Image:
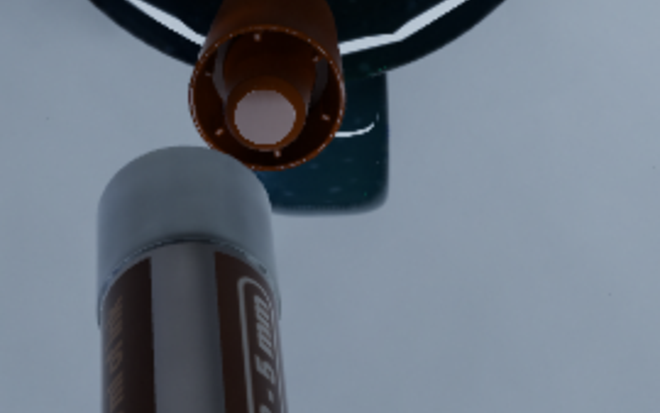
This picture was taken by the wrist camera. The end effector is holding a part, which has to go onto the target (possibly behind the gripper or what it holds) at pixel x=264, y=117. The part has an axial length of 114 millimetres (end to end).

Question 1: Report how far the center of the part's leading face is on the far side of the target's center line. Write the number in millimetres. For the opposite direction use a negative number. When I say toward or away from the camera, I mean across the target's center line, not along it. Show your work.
Leading end at (183, 216), target at (264, 117)
Gap along the axis ≈ 25.3 mm
Pushed straight on, it lands at (202, 123)
Its miss has a component of 16.4 px farther from the camera
Scale that way ≈ 8.27 px/mm
Offset = 16.4 / 8.27 = 2.0 mm
Answer: 2.0
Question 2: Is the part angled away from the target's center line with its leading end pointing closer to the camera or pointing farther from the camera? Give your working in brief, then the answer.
Leading end at (183, 216)
20 mm back along its center line: (190, 338)
If it were straight, that would be at (166, 304)
The difference has a component of 31.8 px farther from the camera
At about 9.31 px/mm, that's 31.8 / 9.31 = 3.4 mm
Its back end leans asin(3.4 / 20) = 10° that way, so its leading end points closer to the camera
Answer: closer
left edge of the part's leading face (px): (96, 209)
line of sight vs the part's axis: 36 degrees
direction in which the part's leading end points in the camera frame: [-0.05, -0.62, 0.78]
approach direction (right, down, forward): [0.06, -0.46, 0.89]
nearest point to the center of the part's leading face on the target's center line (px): (251, 210)
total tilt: 13 degrees
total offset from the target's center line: 7.0 mm
